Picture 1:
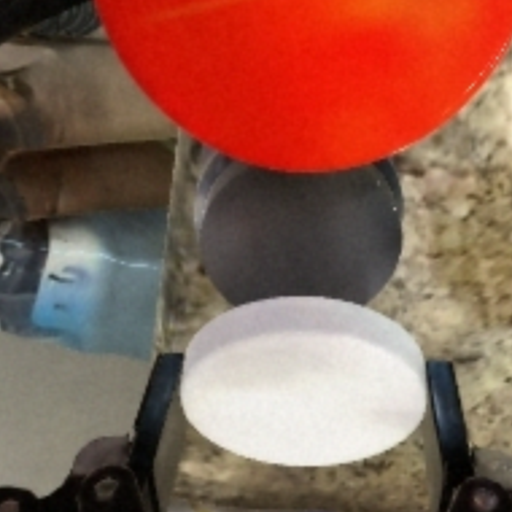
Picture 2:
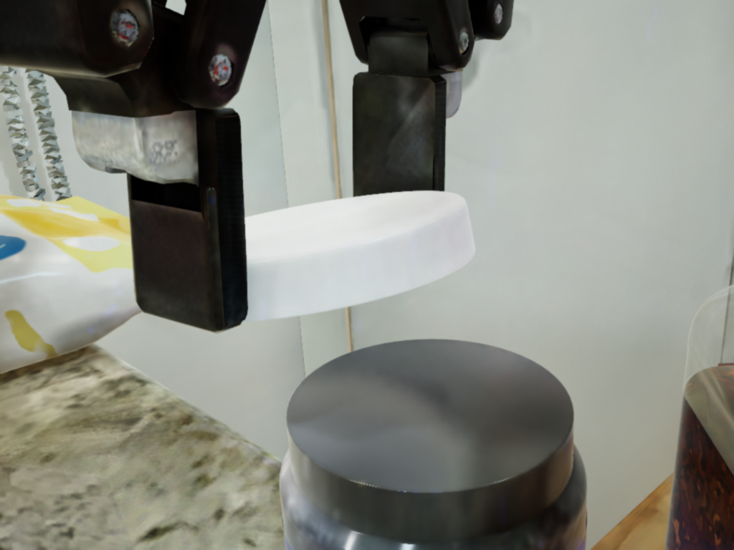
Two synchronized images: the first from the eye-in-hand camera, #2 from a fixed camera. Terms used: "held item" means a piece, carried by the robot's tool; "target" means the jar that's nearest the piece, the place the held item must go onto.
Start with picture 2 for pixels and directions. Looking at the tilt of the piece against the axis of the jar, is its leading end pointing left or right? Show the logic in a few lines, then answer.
Leading end at (319, 275)
10 mm back along its center line: (310, 228)
If it were straight, that would be at (315, 230)
The difference has a component of 5.3 px left
At about 4.84 px/mm, that's 5.3 / 4.84 = 1.1 mm
Its rear end leans asin(1.1 / 10) = 6° that way, so its leading end points right
Answer: Right
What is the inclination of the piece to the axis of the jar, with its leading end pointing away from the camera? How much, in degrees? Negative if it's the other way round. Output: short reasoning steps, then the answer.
Leading end at (319, 275)
10 mm back along its center line: (310, 228)
If it were straight, that would be at (315, 230)
The difference has a component of 3.3 px away from the camera
At about 1.69 px/mm, that's 3.3 / 1.69 = 2.0 mm
Its rear end leans asin(2.0 / 10) = 12° that way, so its leading end points toward the camera
Answer: -12
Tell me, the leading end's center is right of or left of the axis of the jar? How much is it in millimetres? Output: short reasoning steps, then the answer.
Leading end at (319, 275), jar at (427, 402)
Gap along the axis ≈ 23.3 mm
Pushed straight on, it lands at (328, 371)
Its miss has a component of 97.4 px left
Scale that way ≈ 4.7 px/mm
Offset = 97.4 / 4.7 = 20.7 mm
Answer: 20.7 mm left
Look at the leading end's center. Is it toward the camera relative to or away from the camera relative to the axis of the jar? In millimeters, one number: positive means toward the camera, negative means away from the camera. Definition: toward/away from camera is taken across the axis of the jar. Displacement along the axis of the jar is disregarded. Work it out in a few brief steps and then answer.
Picture 2: leading end at (319, 275), jar at (427, 402)
Picture 1: leading end at (304, 373), jar at (302, 248)
Let g be the gap along the axis, d the offset away from picture 2's camera, and s the offset to the right in picture 2
s ≈ -20.7 mm
In picture 2 it looks 27.1 mm out along the axis: 0.85 g + 0.53 d + 0.04 s = 27.1
In picture 1 it looks -2.9 mm across the axis (right is positive): -0.87 d - 0.5 s = -2.9
Solving: g = 23.4 mm, d = 15.2 mm
Answer: -15.2
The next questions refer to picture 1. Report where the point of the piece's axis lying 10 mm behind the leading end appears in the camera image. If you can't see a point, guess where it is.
(303, 405)
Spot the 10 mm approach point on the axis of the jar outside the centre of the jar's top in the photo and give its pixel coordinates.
(304, 268)
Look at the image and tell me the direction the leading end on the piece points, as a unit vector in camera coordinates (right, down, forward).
[0.02, -0.71, 0.71]
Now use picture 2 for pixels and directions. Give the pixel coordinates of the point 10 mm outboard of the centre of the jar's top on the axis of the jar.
(426, 359)
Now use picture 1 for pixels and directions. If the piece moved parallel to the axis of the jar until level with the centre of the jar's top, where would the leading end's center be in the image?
(300, 318)
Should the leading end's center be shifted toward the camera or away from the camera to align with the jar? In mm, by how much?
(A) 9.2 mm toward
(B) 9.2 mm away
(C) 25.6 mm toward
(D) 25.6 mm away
C
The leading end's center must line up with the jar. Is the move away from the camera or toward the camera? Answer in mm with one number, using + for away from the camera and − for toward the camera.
-25.6
